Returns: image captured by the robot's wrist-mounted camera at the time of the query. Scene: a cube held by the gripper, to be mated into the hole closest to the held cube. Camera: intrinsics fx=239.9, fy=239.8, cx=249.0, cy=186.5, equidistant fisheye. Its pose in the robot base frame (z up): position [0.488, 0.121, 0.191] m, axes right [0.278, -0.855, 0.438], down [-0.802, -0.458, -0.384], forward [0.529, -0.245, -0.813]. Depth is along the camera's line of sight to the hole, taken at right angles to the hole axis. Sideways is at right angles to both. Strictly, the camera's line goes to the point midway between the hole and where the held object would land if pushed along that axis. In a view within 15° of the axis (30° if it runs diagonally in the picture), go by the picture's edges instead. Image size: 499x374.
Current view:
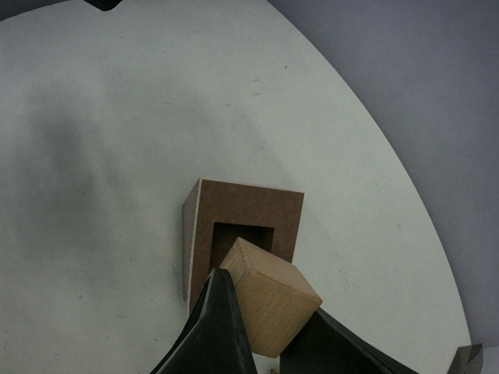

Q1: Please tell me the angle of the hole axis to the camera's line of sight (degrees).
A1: 24

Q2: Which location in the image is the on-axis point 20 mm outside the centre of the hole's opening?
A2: (250, 269)

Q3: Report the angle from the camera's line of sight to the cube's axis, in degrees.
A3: 30

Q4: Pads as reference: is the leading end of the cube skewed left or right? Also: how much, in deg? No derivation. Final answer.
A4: 1 deg left

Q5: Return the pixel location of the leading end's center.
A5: (250, 279)

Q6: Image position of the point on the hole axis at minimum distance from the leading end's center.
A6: (251, 272)

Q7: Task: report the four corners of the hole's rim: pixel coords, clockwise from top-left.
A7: (214, 221), (274, 227), (265, 281), (207, 279)

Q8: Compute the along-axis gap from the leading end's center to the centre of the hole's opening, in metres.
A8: 0.0229

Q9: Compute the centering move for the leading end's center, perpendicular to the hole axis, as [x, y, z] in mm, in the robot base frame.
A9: [3.0, 1.1, 1.8]

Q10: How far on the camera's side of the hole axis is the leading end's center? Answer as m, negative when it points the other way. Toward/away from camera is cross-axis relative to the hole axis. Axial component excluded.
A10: -0.0029

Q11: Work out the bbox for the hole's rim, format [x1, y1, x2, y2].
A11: [207, 221, 274, 281]

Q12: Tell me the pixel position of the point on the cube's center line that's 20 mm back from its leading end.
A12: (258, 304)

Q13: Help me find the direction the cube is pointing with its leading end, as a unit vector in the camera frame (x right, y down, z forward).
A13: [-0.15, -0.12, 0.98]

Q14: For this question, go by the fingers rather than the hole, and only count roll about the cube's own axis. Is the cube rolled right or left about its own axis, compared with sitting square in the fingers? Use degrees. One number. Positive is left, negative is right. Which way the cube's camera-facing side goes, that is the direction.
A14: -8

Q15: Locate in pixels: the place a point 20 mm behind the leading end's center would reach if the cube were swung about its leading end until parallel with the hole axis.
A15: (263, 302)

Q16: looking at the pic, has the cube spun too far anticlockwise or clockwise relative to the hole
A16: clockwise

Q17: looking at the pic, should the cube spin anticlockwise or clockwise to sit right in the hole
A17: anticlockwise

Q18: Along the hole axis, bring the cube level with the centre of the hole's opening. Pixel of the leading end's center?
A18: (240, 260)

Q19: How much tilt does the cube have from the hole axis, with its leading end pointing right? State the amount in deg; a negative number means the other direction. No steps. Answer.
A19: 6

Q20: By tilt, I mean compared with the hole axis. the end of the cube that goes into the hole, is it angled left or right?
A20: right

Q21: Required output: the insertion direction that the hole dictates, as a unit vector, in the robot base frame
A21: [0.51, 0.00, -0.86]
